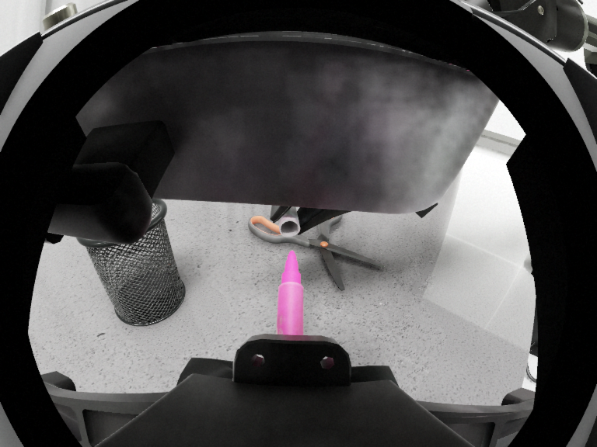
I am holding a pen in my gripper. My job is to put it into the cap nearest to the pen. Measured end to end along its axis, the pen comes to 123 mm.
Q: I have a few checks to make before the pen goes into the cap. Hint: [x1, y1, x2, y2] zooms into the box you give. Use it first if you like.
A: [240, 200, 340, 300]
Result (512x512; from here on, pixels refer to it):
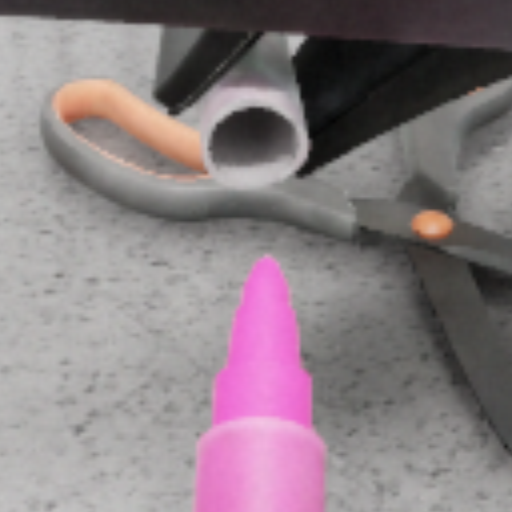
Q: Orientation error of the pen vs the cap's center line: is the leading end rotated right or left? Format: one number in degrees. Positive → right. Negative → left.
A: 9
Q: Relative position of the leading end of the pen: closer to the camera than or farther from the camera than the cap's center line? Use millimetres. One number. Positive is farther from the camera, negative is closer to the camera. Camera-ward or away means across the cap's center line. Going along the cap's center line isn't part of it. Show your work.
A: Leading end at [266, 258], cap at [253, 145]
Gap along the axis ≈ 22.3 mm
Pushed straight in, it lands at [252, 163]
Its miss has a component of 17.4 px farther from the camera
Scale that way ≈ 6.03 px/mm
Offset = 17.4 / 6.03 = 2.9 mm
Final answer: 2.9
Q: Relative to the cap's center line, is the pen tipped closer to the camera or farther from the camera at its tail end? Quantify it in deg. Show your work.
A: If it were straight, the pen would be seen about 37° from end-on
It's seen about 60° from end-on
Its tail end leans 60 - 37 = 23° farther from the camera, so its leading end points closer to the camera
Final answer: Farther, 23 degrees
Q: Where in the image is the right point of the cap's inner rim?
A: [299, 138]
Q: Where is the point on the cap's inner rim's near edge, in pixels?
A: [247, 106]
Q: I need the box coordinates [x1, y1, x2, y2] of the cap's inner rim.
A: [208, 106, 298, 183]
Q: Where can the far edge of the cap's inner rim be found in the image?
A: [259, 182]
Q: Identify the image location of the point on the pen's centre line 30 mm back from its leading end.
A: [260, 482]
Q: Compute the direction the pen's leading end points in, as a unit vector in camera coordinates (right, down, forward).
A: [0.01, -0.80, 0.59]
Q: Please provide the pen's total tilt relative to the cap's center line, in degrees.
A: 24 degrees
